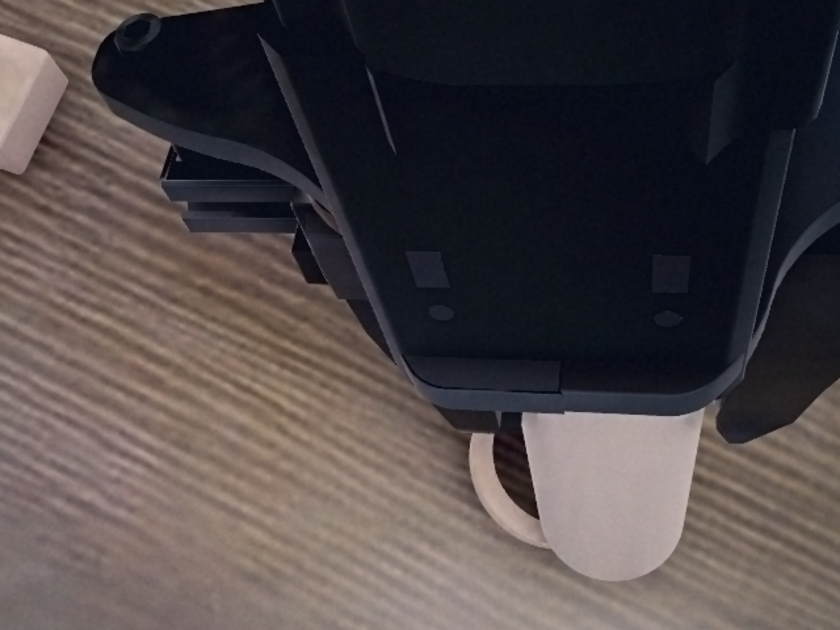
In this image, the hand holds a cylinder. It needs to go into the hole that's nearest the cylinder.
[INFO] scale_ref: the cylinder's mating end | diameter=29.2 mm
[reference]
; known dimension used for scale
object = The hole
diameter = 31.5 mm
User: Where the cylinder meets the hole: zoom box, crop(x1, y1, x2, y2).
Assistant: crop(350, 180, 800, 630)
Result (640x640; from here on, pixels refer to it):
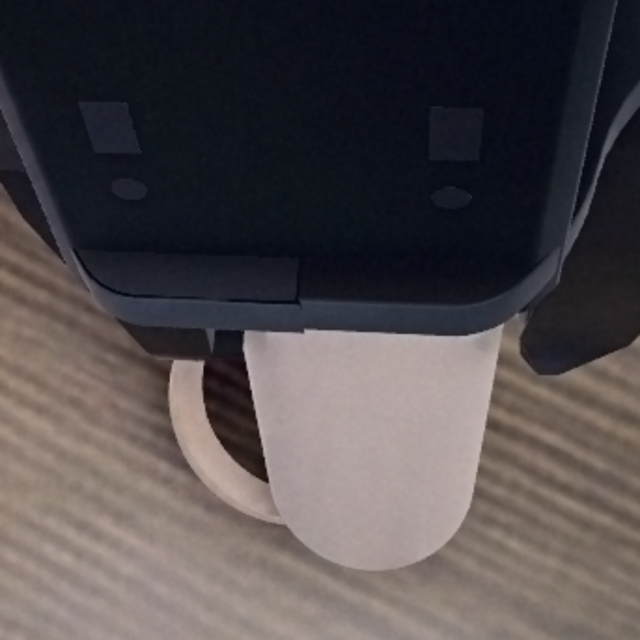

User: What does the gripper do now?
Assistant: Tilt the cylinder's back end 9° right and 16° toward the bottom of the picture, pivoting on its leading end. Move the cylinder 8 mm left and 13 mm toward the top of the picture. Then slide it straight in.

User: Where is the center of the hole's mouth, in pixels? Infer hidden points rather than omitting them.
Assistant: (306, 385)

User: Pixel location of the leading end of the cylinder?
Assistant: (370, 470)

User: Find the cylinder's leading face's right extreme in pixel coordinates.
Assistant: (473, 465)

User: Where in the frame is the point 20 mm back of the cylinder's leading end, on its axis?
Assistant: (369, 419)

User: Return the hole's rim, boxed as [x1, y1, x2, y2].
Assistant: [201, 283, 412, 491]

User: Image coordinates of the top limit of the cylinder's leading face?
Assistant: (365, 377)

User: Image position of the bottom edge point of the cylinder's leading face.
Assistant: (375, 571)

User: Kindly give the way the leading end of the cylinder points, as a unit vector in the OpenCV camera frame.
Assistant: [0.17, 0.51, 0.85]

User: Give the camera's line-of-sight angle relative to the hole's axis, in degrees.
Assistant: 10

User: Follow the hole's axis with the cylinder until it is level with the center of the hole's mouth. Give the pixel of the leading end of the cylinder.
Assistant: (363, 473)

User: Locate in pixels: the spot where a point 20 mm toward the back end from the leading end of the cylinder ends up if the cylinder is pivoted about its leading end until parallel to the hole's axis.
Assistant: (396, 461)
